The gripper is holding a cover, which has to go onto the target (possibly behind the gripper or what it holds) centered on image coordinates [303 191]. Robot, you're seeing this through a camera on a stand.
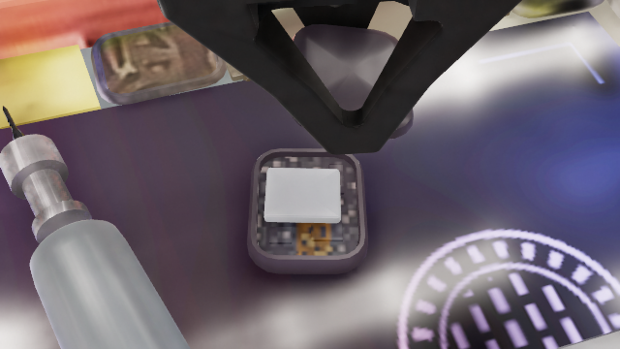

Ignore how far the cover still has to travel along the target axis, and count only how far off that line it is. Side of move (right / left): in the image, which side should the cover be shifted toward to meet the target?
Left
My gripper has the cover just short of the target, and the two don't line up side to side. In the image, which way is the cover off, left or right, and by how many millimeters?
Right, 12.0 mm
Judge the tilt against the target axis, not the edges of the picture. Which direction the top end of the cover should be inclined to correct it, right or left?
It should be inclined to the left.
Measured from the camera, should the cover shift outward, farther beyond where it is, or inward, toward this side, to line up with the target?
Inward
